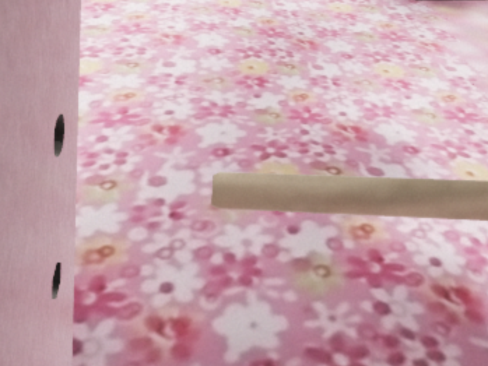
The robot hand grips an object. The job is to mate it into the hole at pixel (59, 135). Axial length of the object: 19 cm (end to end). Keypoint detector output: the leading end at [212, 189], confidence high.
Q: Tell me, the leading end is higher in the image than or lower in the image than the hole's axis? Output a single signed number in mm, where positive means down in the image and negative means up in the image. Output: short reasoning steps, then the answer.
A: Leading end at [212, 189], hole at [59, 135]
Gap along the axis ≈ 19.8 mm
Pushed straight in, it lands at [46, 182]
Its miss has a component of 47.4 px down in the image
Scale that way ≈ 8.12 px/mm
Offset = 47.4 / 8.12 = 5.8 mm
Answer: 5.8
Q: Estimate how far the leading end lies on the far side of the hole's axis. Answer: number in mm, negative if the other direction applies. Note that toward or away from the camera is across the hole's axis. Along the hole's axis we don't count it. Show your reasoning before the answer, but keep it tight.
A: Leading end at [212, 189], hole at [59, 135]
Gap along the axis ≈ 19.8 mm
Pushed straight in, it lands at [46, 182]
Its miss has a component of 8.6 px toward the camera
Scale that way ≈ 1.89 px/mm
Offset = 8.6 / 1.89 = 4.6 mm
Answer: -4.6
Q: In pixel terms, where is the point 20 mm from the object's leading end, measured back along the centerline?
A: [368, 195]
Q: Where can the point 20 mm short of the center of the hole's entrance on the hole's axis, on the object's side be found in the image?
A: [215, 144]
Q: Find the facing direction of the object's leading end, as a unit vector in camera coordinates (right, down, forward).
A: [-0.99, -0.06, -0.13]
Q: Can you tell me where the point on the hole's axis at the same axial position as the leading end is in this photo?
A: [214, 144]
